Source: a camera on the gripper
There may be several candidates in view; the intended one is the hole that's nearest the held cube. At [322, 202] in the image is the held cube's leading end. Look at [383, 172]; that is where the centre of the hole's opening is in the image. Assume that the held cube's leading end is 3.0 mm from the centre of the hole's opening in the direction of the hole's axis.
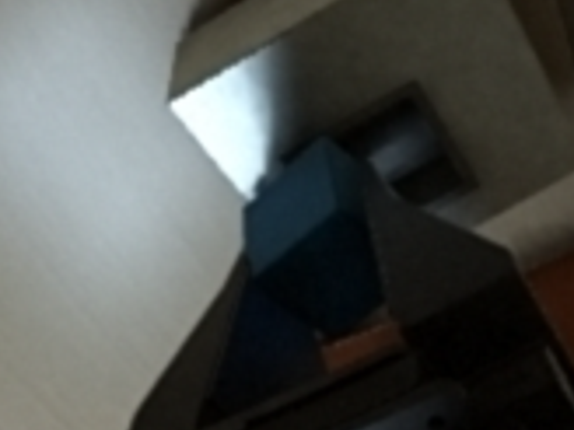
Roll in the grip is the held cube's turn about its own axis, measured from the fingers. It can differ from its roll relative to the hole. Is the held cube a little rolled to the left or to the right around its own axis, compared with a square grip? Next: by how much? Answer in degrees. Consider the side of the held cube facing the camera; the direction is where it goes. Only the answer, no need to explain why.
left, 14 degrees

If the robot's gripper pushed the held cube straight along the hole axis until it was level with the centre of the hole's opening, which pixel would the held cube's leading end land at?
[321, 195]

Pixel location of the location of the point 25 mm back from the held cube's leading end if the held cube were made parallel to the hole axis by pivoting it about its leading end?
[333, 266]

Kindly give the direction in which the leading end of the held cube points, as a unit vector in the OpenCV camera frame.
[-0.14, -0.46, 0.87]

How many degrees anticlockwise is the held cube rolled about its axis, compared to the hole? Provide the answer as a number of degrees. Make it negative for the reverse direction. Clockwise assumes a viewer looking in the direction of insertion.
14

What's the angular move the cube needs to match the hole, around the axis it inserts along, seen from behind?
14 degrees clockwise

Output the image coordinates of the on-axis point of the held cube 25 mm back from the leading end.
[333, 267]

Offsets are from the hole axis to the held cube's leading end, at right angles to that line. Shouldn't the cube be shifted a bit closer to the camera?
Yes

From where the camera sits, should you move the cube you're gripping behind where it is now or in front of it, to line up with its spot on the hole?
In front

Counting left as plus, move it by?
-16.9 mm

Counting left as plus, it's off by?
16.9 mm
